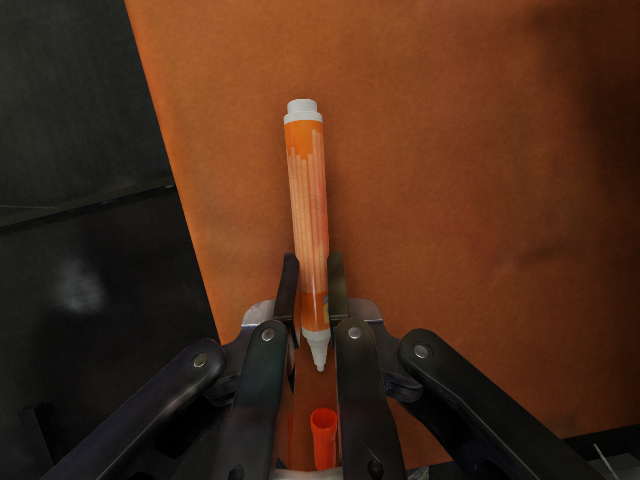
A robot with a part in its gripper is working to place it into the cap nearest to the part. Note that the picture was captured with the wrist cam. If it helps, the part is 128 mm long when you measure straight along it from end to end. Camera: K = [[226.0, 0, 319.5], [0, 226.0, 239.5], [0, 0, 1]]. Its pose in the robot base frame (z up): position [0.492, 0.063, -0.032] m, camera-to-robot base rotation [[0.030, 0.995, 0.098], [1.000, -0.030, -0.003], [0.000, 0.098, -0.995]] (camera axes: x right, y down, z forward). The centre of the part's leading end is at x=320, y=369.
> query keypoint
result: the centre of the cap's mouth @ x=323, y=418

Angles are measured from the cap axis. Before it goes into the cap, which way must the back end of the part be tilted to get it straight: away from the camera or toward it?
The back end must be tilted 8° away from the camera.
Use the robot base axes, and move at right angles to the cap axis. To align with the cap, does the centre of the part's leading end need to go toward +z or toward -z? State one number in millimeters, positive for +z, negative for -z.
-1.6
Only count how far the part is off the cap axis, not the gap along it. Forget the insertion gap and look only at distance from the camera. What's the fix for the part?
Move it away from the camera.
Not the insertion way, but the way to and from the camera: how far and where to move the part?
1.6 mm farther from the camera
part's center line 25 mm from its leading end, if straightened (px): x=319, y=325
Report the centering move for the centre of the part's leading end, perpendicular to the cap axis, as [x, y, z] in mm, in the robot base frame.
[0.0, 0.9, -1.6]
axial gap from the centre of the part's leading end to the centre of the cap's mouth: 29.5 mm
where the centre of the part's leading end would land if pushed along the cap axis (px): x=322, y=420
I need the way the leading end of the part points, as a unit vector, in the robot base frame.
[0.99, 0.03, -0.13]
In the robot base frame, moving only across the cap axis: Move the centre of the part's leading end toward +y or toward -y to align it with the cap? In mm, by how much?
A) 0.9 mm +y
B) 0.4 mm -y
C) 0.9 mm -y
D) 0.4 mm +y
A
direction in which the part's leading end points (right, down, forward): [0.06, 0.97, 0.23]
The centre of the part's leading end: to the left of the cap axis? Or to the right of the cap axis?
left
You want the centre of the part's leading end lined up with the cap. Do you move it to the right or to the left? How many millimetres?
0.9 mm right
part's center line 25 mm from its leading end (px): x=317, y=328
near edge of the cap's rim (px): x=324, y=428
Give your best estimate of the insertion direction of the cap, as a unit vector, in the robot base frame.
[1.00, 0.00, 0.00]
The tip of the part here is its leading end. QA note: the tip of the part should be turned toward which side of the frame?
Left
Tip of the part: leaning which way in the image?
Right
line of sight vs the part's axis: 47°
